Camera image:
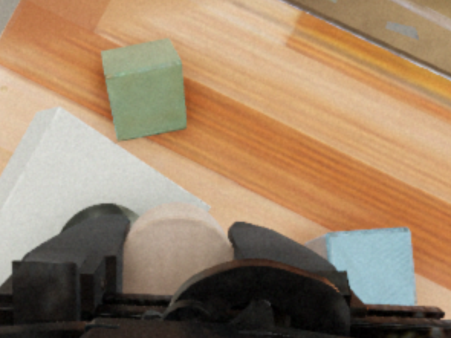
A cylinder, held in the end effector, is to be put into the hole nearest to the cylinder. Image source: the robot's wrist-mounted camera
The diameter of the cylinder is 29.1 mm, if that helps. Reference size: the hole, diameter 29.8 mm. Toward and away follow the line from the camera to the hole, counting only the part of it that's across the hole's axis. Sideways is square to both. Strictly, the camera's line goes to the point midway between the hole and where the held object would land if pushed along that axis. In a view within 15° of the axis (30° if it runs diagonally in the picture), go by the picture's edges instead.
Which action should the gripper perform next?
Tilt the cylinder's rear end 12.0° up in the image and 21.7° away from the camera, pivoting on its leading end. Shift the cylinder 10.4 mm down in the image and 14.6 mm toward the camera. Then slide it straight in.
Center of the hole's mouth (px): x=105, y=255
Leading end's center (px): x=175, y=253
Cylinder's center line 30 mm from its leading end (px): x=176, y=280
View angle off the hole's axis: 21.4°
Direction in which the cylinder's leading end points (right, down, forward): [0.06, -0.21, 0.98]
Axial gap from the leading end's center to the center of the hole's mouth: 9.1 mm
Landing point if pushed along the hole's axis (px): x=162, y=247
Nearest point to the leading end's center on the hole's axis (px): x=115, y=262
